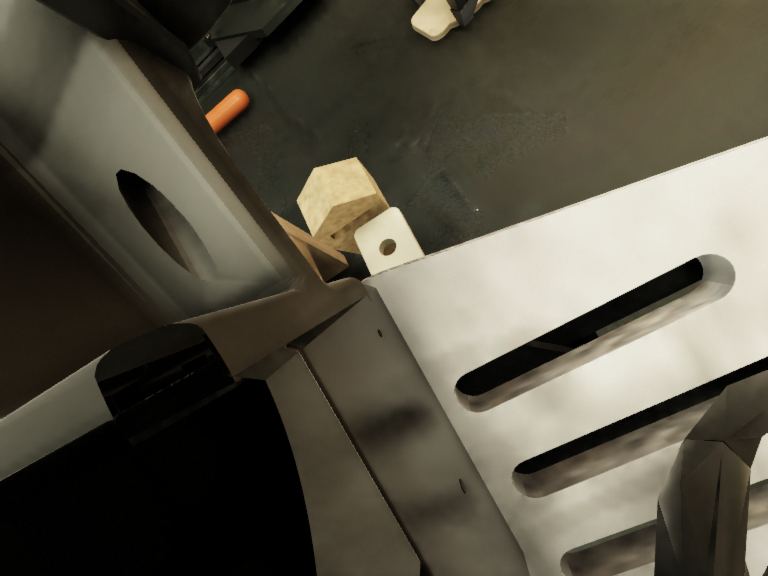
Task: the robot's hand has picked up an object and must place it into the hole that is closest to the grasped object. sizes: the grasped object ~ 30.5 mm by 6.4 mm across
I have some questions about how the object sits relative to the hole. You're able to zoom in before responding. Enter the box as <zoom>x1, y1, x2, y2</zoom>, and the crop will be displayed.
<zoom>310, 130, 450, 270</zoom>
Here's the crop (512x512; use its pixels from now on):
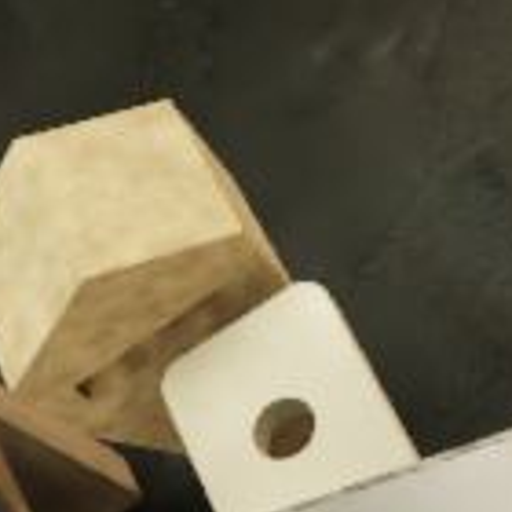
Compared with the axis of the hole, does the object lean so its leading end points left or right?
Right
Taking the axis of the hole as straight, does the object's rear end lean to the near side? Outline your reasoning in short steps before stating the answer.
If it were straight, the object would be seen about 59° from end-on
It's seen about 54° from end-on
Its rear end leans 59 - 54 = 5° to the near side, so its leading end points to the far side
So: Yes
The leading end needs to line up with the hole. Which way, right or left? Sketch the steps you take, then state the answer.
Leading end at [239, 328], hole at [160, 342]
Gap along the axis ≈ 4.7 mm
Pushed straight in, it lands at [226, 306]
Its miss has a component of 76.1 px right
Scale that way ≈ 6.26 px/mm
Offset = 76.1 / 6.26 = 12.2 mm
So: Left
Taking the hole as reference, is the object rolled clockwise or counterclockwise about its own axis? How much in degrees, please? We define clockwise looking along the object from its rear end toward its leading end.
Clockwise, 1°
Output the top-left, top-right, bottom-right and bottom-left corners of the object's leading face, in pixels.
[158, 365], [305, 271], [319, 291], [176, 382]
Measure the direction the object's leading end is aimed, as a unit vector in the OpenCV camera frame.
[-0.38, -0.83, 0.42]
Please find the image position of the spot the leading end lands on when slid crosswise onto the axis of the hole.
[171, 365]
